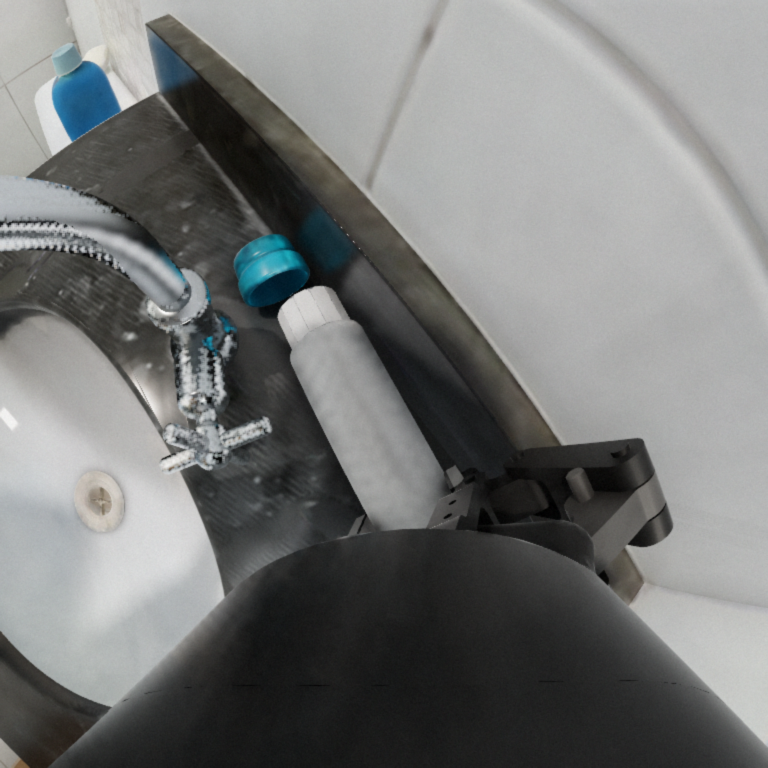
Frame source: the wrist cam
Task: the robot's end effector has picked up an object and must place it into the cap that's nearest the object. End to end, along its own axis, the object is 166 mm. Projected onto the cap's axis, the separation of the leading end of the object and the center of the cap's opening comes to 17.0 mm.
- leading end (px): (306, 306)
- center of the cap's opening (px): (278, 288)
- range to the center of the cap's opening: 20.9 cm
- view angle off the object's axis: 59.8°
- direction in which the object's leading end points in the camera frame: [-0.47, -0.85, 0.25]
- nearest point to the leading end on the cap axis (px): (291, 314)
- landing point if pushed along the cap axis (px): (293, 280)
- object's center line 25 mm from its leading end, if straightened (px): (327, 347)
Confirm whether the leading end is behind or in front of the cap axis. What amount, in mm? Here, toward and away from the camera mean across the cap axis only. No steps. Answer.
0.1 mm behind
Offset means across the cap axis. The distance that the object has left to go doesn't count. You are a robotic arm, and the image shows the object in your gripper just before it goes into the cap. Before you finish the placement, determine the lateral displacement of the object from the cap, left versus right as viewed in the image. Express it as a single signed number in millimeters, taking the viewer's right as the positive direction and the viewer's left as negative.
+9.2 mm
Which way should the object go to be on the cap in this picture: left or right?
left
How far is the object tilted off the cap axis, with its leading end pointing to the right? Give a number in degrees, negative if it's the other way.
0.6
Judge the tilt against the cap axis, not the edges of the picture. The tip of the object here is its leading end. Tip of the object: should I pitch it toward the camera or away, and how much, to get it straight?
Toward, 11.5°
